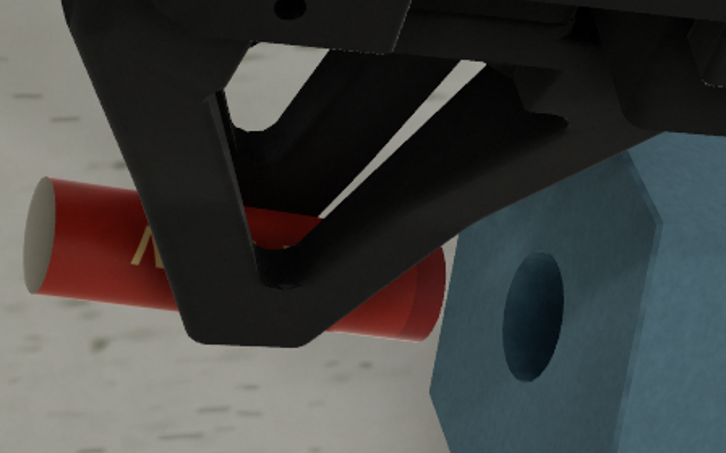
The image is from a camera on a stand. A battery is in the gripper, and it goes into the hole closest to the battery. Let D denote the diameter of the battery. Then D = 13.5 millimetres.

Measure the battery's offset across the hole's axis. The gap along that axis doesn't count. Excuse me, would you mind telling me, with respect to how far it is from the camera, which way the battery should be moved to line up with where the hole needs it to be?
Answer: Farther from the camera
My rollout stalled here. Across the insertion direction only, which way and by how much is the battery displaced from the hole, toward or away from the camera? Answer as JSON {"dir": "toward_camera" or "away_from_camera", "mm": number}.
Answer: {"dir": "toward_camera", "mm": 4}
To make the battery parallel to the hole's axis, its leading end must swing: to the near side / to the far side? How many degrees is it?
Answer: 0°
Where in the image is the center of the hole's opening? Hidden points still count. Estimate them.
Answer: [532, 316]
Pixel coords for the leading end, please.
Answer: [431, 289]
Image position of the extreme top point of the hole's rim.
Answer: [541, 249]
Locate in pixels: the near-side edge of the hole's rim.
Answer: [562, 320]
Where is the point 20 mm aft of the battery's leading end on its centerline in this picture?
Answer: [280, 268]
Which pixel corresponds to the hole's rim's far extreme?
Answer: [503, 311]
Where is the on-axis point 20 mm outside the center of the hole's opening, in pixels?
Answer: [390, 295]
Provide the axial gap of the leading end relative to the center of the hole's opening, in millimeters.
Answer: 16 mm
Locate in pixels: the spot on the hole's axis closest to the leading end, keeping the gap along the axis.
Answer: [417, 299]
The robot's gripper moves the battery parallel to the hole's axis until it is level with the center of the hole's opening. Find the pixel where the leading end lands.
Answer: [547, 306]
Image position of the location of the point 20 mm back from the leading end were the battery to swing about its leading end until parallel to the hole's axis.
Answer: [280, 267]
